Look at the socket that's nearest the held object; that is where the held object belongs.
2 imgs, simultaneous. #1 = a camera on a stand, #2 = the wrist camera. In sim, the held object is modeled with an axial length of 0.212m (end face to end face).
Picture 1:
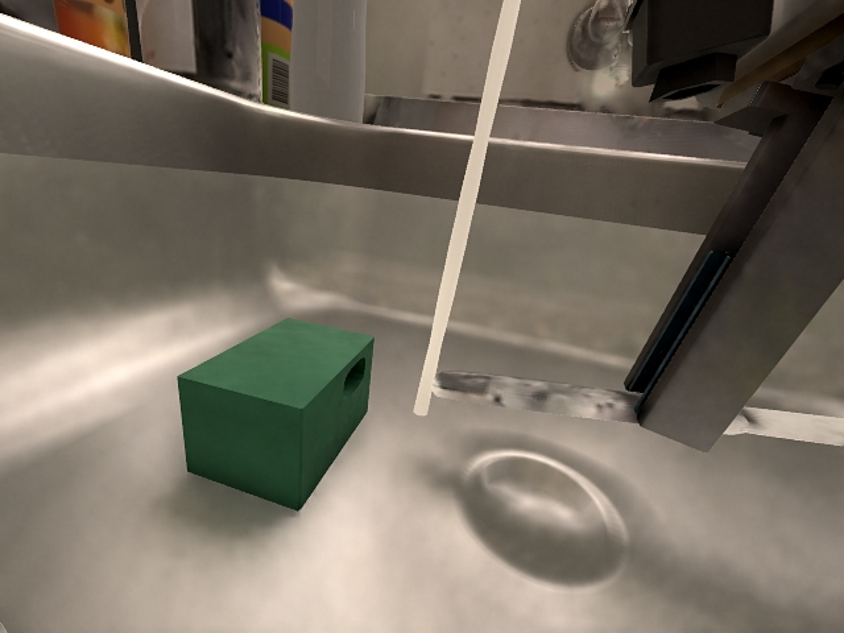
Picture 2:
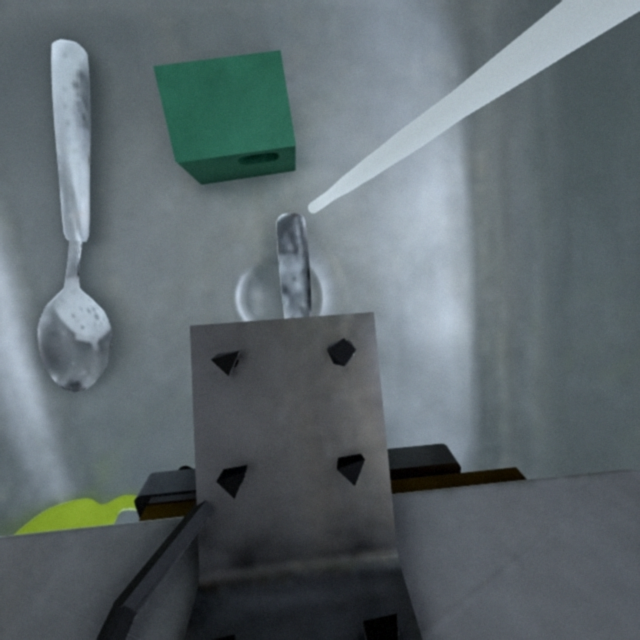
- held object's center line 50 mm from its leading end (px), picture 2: x=297, y=307
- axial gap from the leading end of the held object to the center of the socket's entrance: 29.5 mm
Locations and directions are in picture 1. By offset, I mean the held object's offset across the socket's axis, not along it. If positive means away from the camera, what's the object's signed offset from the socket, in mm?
+9.7 mm
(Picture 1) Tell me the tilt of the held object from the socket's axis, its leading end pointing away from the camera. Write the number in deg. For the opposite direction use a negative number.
10
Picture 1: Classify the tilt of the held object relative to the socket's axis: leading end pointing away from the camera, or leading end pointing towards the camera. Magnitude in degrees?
away, 10 degrees
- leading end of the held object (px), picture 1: x=434, y=381
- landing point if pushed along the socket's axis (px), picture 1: x=365, y=365
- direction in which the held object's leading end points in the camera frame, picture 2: [-0.07, -1.00, -0.01]
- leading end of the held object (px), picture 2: x=290, y=214
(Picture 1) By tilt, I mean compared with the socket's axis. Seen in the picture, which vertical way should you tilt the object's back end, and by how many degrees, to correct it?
Down, 5°
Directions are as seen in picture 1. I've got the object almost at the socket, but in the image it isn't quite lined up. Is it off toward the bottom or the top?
top
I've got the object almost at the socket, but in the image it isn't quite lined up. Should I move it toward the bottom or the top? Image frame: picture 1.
bottom
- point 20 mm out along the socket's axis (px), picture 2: x=266, y=199
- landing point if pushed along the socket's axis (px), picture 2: x=280, y=155
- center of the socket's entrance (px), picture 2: x=258, y=158
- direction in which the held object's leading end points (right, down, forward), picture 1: [-0.95, -0.07, 0.32]
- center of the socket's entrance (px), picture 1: x=354, y=377
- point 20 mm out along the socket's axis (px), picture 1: x=404, y=389
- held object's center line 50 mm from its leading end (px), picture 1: x=569, y=399
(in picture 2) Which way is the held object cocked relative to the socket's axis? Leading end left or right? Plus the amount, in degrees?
right, 6 degrees
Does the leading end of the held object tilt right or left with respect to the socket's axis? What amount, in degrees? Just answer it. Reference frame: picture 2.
right, 6 degrees
